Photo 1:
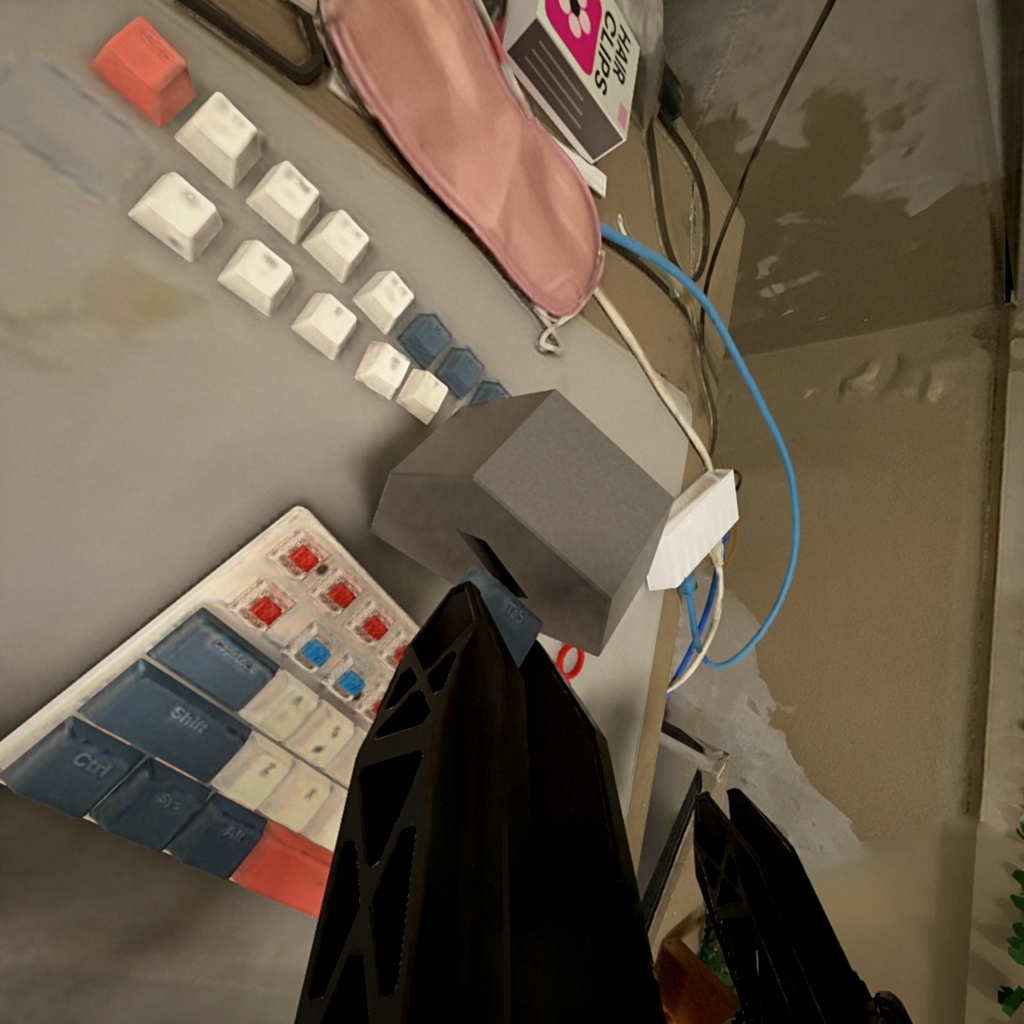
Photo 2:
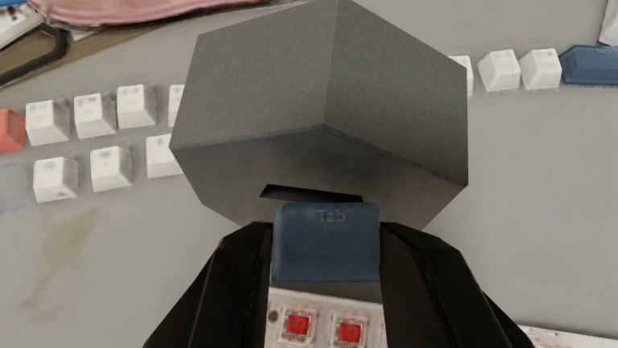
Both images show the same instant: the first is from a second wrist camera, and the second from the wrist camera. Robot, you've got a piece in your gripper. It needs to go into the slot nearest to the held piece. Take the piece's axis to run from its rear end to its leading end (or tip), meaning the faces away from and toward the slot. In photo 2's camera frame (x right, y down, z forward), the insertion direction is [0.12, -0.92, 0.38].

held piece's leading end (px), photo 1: [513, 595]
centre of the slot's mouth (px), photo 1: [495, 567]
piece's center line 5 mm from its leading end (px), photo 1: [503, 611]
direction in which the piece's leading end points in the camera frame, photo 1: [0.55, -0.77, 0.32]
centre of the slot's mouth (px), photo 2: [313, 197]
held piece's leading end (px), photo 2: [329, 204]
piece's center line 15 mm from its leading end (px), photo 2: [330, 266]
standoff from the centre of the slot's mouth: 4 mm
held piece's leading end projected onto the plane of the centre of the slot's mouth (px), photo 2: [330, 187]
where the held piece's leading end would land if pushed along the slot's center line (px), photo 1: [523, 583]

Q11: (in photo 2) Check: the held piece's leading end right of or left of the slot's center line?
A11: right

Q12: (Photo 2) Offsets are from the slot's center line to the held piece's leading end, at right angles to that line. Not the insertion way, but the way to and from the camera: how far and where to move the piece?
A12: 9 mm farther from the camera

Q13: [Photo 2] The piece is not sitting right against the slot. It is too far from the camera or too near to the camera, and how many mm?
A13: Too near to the camera, by 9 mm.

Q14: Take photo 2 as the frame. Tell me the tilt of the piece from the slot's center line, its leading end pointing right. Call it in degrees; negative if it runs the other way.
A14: -8

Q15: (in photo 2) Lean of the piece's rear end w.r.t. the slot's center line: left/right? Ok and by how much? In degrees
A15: right, 8°

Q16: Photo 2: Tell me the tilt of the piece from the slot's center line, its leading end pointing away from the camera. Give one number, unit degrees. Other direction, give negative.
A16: -4
